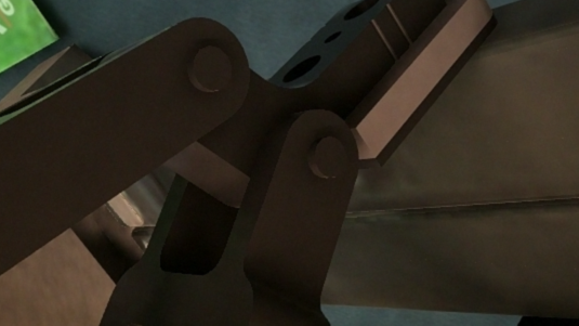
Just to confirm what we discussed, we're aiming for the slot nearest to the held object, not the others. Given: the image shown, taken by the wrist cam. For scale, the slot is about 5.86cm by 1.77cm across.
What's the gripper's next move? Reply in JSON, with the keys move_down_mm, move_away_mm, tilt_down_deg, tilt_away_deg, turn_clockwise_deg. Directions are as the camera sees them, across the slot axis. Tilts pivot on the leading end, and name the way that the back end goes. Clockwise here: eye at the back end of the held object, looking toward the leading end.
{"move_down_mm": -0.5, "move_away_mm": -0.3, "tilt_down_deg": 0, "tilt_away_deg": 2, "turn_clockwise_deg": 0}
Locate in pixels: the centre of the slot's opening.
(95, 218)
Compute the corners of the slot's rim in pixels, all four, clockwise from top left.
(22, 168), (60, 134), (160, 264), (128, 300)
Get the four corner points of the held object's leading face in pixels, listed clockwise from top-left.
(67, 160), (101, 130), (204, 265), (176, 298)
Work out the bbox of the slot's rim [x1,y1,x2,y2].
[22, 134, 160, 300]
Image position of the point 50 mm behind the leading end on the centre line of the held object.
(237, 206)
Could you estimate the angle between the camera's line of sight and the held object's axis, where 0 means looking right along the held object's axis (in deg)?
30 degrees
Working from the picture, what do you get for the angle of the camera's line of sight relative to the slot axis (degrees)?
29 degrees
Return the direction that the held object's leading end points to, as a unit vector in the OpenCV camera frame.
[-0.60, 0.13, 0.79]
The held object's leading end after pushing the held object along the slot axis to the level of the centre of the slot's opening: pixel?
(96, 220)
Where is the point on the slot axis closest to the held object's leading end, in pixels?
(138, 214)
